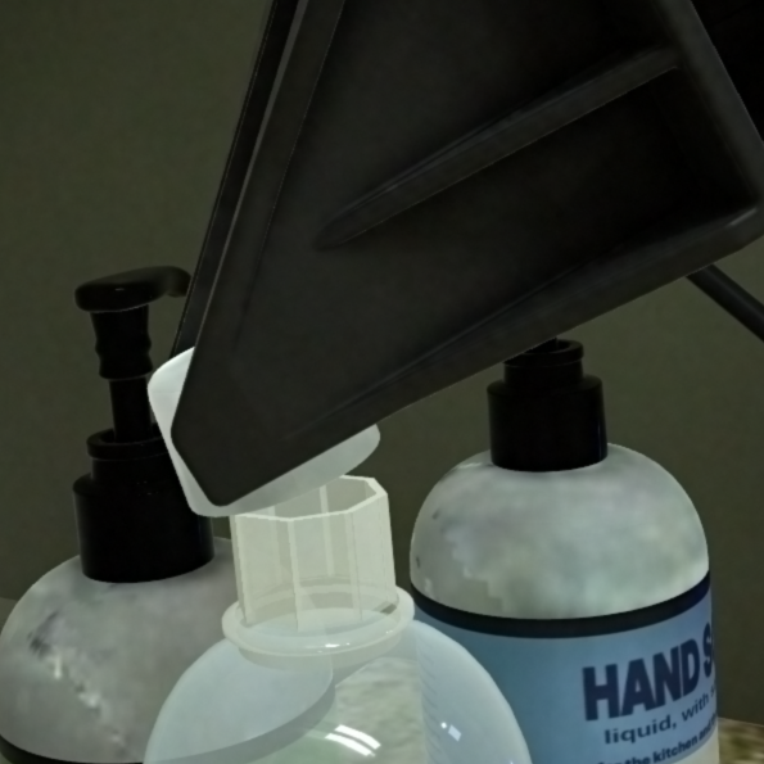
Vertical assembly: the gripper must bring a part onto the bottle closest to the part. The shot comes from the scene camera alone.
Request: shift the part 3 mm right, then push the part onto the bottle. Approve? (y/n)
No. Swing the part's rear end 15° right and 2° away from the camera, pivoting on its lower end. Then make that move, and guide it straight on.
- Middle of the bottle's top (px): (306,496)
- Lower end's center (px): (285,470)
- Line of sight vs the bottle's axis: 74°
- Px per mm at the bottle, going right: 7.0
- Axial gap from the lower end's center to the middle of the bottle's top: 4 mm
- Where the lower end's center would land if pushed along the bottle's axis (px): (288,499)
